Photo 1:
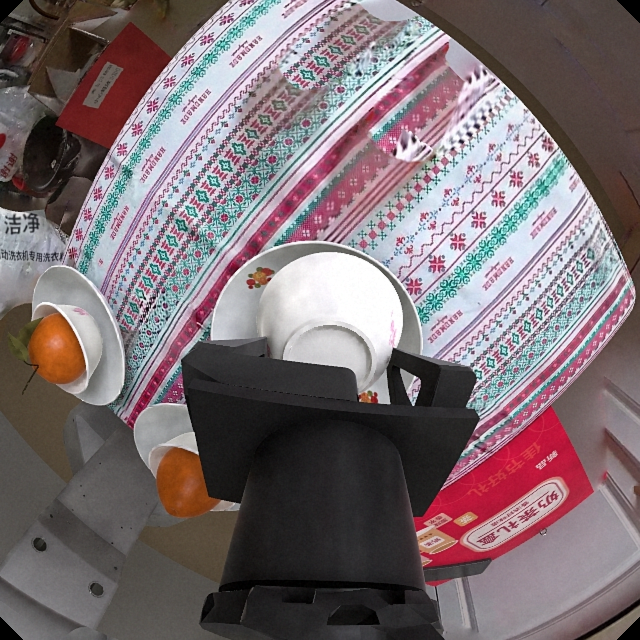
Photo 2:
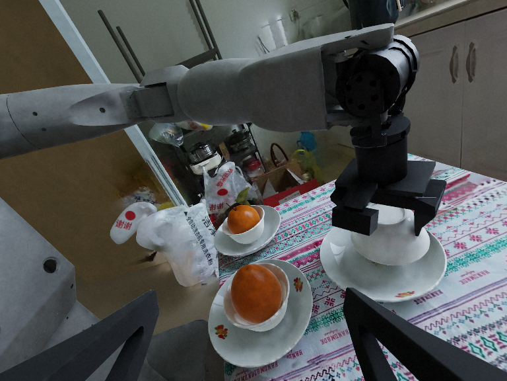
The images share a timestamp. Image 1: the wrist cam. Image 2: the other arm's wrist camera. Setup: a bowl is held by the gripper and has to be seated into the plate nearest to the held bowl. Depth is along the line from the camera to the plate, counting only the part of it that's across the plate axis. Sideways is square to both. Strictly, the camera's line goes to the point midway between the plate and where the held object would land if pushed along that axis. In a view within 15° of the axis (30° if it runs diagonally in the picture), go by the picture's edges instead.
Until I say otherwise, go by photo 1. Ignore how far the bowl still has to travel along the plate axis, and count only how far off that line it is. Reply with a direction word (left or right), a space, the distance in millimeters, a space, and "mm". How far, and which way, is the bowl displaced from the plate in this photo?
right 8.1 mm

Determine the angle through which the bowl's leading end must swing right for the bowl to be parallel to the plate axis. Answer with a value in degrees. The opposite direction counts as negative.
4

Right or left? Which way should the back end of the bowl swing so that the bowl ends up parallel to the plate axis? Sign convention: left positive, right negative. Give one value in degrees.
4

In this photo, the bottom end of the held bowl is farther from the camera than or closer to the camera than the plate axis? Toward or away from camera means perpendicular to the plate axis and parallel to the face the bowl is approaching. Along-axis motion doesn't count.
Closer

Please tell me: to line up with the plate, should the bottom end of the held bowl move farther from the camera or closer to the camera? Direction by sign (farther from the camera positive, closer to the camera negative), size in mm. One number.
28.9

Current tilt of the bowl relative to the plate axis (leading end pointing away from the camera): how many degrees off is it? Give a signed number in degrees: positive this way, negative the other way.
-2

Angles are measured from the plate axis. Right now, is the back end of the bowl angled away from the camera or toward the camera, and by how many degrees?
Away from the camera, 2 degrees

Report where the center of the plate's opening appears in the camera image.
(312, 353)

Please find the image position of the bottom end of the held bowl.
(329, 325)

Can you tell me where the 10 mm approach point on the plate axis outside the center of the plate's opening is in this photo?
(311, 359)

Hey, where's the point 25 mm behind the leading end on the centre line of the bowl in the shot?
(329, 339)

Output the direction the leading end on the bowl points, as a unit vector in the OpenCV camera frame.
[0.03, -0.37, 0.93]

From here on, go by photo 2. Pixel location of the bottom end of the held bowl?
(387, 237)

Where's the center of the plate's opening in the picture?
(374, 249)

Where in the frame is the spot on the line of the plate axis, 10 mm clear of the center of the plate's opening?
(373, 245)

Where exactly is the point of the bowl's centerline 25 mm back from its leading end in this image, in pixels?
(386, 226)

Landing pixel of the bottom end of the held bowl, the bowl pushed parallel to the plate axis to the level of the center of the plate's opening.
(387, 239)

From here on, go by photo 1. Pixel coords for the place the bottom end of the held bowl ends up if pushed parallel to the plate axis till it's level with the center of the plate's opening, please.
(330, 322)
